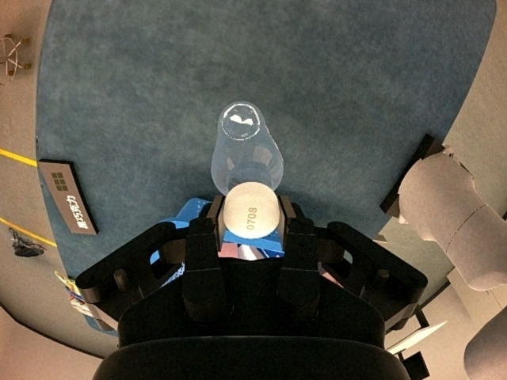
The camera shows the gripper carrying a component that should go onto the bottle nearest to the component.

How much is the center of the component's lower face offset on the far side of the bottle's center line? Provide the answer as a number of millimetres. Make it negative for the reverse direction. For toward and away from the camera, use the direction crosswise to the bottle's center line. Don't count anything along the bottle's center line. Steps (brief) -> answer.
Leading end at (251, 203), bottle at (250, 194)
Gap along the axis ≈ 4.2 mm
Pushed straight on, it lands at (250, 200)
Its miss has a component of 5.3 px farther from the camera
Scale that way ≈ 1.16 px/mm
Offset = 5.3 / 1.16 = 4.6 mm
Final answer: 4.6
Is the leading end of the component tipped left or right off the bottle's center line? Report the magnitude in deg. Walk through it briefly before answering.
Leading end at (251, 203)
10 mm back along its center line: (251, 212)
If it were straight, that would be at (252, 213)
The difference has a component of 1.1 px left
At about 1.54 px/mm, that's 1.1 / 1.54 = 0.7 mm
Its rear end leans asin(0.7 / 10) = 4° that way, so its leading end points right
Final answer: right, 4 degrees
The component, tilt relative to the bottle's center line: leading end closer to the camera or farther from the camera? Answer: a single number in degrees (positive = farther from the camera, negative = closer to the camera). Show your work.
If it were straight, the component would be seen about 38° from end-on
It's seen about 35° from end-on
Its rear end leans 38 - 35 = 3° closer to the camera, so its leading end points farther from the camera
Final answer: 3
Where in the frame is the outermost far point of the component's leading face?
(254, 223)
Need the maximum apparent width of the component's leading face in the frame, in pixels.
52 px
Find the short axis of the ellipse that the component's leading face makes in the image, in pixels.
42 px
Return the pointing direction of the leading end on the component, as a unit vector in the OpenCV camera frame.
[-0.01, -0.53, 0.85]
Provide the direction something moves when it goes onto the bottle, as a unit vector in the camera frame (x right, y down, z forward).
[-0.09, -0.56, 0.82]
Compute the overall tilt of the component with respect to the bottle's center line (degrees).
5 degrees
